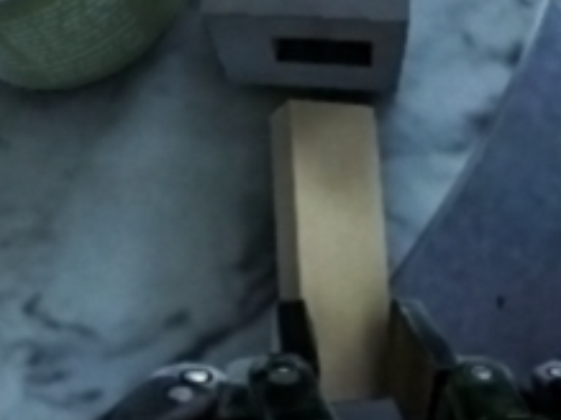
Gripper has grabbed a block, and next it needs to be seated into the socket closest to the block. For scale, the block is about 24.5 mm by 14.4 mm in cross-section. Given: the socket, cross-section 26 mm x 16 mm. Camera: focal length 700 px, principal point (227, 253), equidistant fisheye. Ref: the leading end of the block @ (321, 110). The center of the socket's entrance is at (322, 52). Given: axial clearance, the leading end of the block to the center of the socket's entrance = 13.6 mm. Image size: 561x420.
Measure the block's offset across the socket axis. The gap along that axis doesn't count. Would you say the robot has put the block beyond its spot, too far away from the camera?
Yes
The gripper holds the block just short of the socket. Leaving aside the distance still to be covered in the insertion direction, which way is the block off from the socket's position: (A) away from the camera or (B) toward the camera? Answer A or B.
A
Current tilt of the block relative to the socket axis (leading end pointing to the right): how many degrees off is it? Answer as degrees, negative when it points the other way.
-8
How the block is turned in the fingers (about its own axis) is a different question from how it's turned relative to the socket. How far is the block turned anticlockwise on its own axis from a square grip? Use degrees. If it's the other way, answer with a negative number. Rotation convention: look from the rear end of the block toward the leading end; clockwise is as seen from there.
-15
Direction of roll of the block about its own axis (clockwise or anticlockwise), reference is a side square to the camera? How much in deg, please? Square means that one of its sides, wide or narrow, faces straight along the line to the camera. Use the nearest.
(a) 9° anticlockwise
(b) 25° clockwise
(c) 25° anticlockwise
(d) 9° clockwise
b
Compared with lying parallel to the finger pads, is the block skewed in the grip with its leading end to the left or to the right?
Left
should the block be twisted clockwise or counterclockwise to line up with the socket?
counterclockwise
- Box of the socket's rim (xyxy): [269, 36, 373, 67]
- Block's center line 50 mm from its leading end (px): (334, 300)
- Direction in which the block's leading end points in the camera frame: [-0.04, -0.99, 0.13]
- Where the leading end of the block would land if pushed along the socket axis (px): (324, 64)
